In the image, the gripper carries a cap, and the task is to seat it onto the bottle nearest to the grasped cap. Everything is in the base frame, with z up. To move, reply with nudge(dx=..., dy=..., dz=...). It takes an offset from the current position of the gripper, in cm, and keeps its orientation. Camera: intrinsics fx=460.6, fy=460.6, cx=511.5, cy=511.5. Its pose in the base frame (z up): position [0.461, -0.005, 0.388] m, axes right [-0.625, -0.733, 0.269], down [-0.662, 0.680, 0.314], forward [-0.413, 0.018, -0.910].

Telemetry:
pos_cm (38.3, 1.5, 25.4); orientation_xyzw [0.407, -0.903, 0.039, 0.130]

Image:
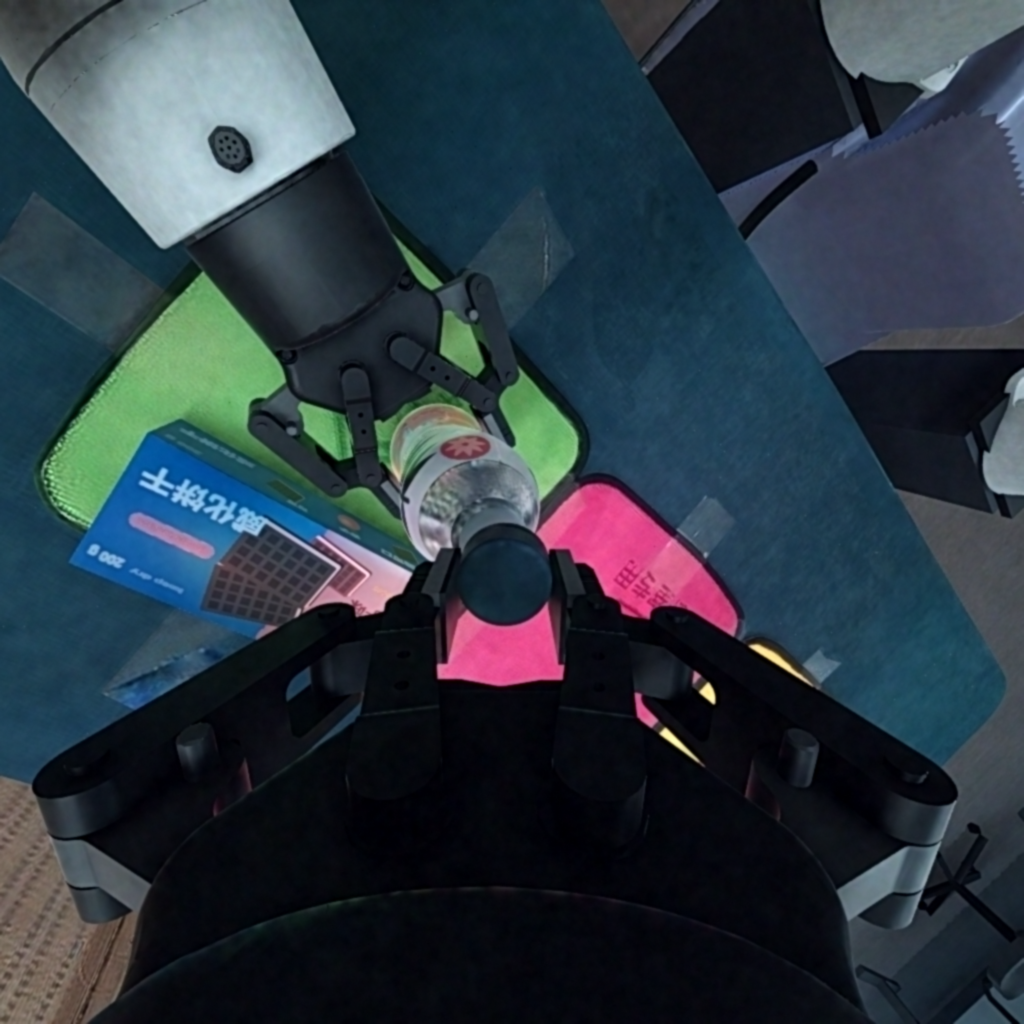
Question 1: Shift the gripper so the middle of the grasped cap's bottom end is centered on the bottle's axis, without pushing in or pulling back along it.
nudge(dx=0.1, dy=-0.1, dz=0.0)
